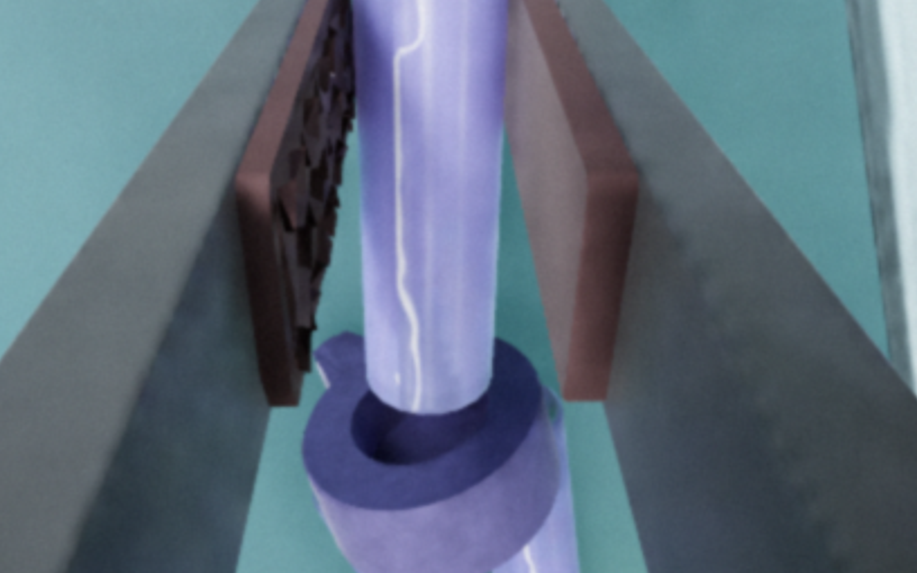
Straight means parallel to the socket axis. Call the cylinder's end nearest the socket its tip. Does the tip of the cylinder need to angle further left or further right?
Further right
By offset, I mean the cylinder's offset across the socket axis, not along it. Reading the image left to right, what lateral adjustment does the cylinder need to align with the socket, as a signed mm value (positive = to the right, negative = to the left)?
-2.9 mm
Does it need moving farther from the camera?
Yes.
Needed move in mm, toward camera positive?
-7.5 mm
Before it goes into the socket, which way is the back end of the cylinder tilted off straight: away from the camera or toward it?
The back end is tilted 3.8° toward the camera.
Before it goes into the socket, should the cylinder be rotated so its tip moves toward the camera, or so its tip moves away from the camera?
It should be rotated so its tip moves toward the camera.
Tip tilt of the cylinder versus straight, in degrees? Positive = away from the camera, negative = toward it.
+3.8°
